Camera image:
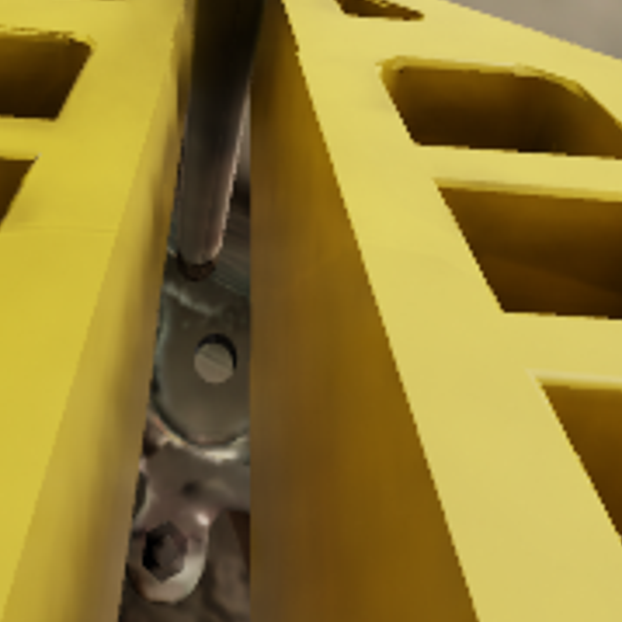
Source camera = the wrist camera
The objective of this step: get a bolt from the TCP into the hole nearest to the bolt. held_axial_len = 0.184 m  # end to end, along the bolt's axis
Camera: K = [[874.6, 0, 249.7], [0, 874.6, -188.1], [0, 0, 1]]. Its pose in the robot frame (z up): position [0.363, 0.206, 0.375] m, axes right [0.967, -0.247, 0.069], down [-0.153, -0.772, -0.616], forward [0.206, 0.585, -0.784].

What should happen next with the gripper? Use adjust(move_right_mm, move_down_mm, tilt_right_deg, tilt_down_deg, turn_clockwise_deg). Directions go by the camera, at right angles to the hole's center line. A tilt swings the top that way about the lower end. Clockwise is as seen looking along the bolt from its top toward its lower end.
adjust(3.4, 8.0, -1, 6, 0)
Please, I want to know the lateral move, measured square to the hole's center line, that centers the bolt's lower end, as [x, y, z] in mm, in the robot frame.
[1.4, -8.6, 0.0]
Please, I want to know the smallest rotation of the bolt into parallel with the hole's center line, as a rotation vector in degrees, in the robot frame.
[5, -2, 0]
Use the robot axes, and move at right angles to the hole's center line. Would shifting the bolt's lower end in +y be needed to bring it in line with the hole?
no
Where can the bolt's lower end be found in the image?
(196, 260)
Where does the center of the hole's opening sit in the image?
(215, 357)
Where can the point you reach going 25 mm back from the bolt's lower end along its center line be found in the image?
(206, 182)
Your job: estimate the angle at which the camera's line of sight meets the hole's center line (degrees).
7
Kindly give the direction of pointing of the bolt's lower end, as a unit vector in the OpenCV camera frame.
[-0.09, 0.69, 0.72]
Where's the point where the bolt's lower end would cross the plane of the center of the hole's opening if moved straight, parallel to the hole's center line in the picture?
(193, 292)
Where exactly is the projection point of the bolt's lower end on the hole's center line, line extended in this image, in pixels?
(222, 334)
